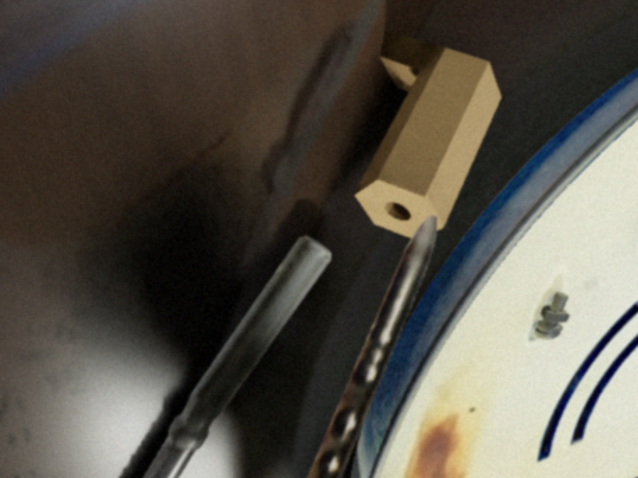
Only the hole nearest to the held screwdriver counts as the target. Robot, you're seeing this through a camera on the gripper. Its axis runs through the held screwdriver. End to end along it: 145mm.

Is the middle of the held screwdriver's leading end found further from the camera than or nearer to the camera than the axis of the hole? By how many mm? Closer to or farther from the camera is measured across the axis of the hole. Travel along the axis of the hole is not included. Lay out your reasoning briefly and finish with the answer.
Leading end at (433, 217), hole at (397, 211)
Gap along the axis ≈ 3.9 mm
Pushed straight in, it lands at (442, 198)
Its miss has a component of 30.9 px nearer to the camera
Scale that way ≈ 3.27 px/mm
Offset = 30.9 / 3.27 = 9.4 mm
So: Nearer, 9.4 mm
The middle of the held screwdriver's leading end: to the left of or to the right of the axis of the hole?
Right
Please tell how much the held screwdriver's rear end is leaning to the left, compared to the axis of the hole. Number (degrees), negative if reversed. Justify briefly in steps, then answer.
Leading end at (433, 217)
30 mm back along its center line: (357, 392)
If it were straight, that would be at (353, 391)
The difference has a component of 3.7 px to the right
At about 7.42 px/mm, that's 3.7 / 7.42 = 0.5 mm
Its rear end leans asin(0.5 / 30) = 1° that way, so its leading end points to the left
So: -1
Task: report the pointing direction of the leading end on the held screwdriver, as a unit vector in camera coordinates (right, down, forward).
[0.40, -0.84, 0.37]
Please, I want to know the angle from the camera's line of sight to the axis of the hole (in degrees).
59°
